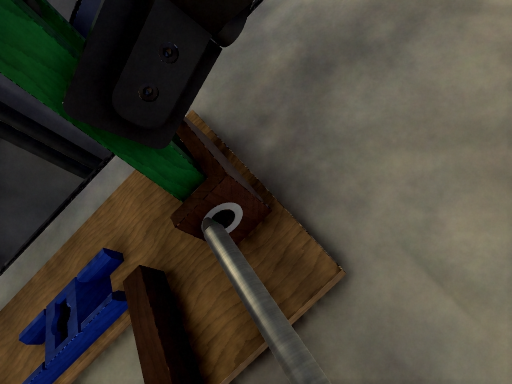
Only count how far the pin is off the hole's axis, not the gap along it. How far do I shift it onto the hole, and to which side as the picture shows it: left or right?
6.0 mm to the right
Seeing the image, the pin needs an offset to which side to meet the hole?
The right
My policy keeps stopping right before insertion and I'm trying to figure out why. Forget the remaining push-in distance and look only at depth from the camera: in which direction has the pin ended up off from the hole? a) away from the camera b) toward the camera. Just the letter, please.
b
